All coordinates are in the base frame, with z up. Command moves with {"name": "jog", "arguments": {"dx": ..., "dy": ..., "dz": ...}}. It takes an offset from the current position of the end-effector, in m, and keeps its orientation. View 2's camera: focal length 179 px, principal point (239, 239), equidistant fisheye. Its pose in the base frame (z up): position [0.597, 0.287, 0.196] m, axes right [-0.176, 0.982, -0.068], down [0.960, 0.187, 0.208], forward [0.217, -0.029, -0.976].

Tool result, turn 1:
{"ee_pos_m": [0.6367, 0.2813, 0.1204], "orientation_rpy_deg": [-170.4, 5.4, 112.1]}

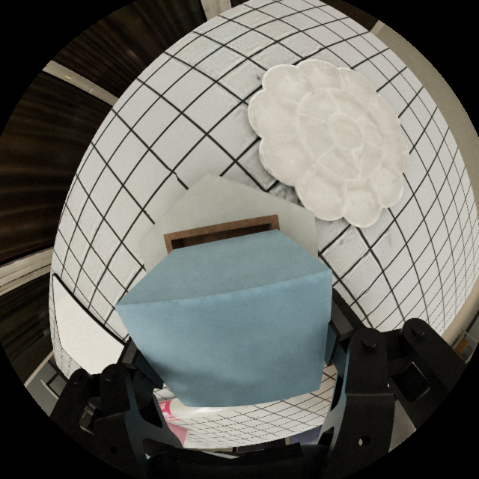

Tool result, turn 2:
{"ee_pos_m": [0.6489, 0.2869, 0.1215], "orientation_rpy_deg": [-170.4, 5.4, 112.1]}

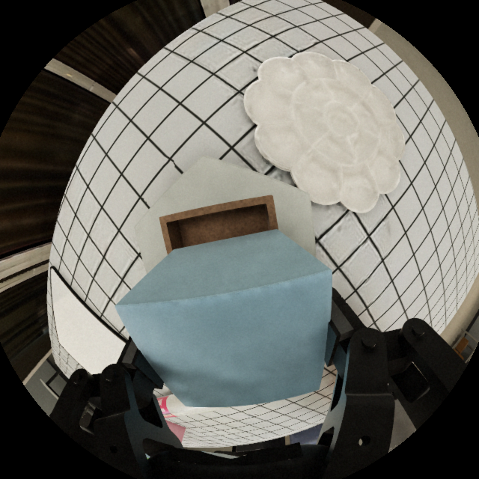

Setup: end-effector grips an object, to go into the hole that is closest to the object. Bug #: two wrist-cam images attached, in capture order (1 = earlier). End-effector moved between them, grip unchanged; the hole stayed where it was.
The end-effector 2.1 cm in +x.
{"name": "jog", "arguments": {"dx": 0.0210, "dy": 0.0000, "dz": 0.0000}}
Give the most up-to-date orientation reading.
[-170.4, 5.4, 112.1]
